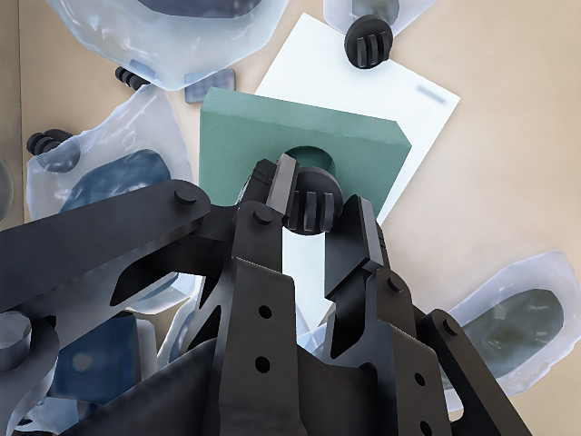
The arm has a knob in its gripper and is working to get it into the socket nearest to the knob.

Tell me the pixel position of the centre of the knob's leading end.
[307, 197]

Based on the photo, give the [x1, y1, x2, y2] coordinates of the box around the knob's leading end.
[274, 165, 340, 226]

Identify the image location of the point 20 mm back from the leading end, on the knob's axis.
[310, 218]

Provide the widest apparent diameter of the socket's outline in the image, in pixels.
63 px

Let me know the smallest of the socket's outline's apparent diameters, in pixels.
53 px

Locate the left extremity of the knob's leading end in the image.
[275, 201]

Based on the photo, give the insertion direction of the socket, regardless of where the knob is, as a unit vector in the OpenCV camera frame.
[-0.03, -0.65, 0.76]

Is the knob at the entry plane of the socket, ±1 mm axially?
No

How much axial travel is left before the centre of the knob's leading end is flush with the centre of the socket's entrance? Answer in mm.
15 mm

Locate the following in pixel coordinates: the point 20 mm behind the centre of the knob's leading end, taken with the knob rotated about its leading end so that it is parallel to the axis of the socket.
[311, 231]

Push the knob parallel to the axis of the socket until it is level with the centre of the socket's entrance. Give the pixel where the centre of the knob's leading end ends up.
[305, 177]

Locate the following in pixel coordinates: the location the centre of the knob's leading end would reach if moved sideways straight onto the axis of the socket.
[307, 194]

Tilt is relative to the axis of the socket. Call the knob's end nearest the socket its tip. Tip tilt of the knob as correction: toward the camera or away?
As correction, the tip should be tilted 15° toward the camera.

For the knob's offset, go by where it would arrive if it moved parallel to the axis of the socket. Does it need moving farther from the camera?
No.
